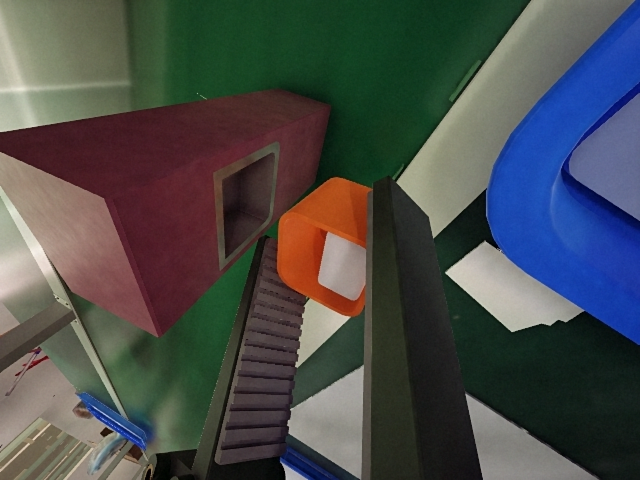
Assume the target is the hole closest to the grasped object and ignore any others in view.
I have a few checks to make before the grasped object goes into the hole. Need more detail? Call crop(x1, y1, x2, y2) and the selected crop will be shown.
crop(190, 90, 400, 300)
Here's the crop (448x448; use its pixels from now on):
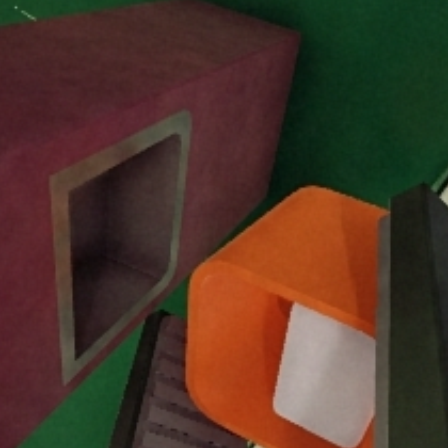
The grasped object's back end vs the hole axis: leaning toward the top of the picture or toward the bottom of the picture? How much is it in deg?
Down, 2 degrees
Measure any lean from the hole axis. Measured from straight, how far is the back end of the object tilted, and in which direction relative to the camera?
8°, toward the camera
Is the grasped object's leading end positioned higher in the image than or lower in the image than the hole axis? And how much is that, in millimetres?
Lower, 0.1 mm
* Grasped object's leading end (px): x=240, y=287
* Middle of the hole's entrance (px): x=130, y=242
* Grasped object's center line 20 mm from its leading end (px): x=343, y=332
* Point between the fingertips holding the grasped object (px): x=302, y=305
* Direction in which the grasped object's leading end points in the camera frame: [-0.87, -0.39, 0.28]
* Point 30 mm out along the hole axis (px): x=280, y=302
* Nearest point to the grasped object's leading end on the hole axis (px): x=240, y=286
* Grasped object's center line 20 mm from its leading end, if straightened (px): x=345, y=330
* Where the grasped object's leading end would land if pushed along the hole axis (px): x=129, y=242
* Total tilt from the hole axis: 8 degrees
